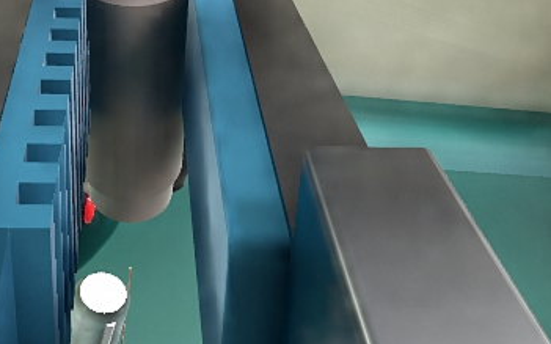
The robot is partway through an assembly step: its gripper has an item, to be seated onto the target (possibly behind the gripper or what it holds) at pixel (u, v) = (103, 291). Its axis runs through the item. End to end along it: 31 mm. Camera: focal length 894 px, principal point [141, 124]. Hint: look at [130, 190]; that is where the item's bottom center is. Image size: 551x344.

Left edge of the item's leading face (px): [89, 183]
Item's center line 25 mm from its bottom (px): [132, 12]
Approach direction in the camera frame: [-0.18, 0.69, 0.70]
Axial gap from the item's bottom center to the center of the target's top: 21 mm
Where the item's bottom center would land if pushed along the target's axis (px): [102, 293]
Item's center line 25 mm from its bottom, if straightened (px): [177, 15]
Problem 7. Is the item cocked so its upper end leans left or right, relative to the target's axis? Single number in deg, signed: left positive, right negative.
9
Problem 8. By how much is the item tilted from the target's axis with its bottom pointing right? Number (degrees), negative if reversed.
9
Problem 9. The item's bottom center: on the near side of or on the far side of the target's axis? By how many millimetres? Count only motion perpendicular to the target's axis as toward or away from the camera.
0 mm
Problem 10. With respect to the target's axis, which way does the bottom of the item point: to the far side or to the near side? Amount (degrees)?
Far side, 2°
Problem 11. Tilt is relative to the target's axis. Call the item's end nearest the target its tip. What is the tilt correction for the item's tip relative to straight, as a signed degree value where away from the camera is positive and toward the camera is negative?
-2°
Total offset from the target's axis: 0 mm
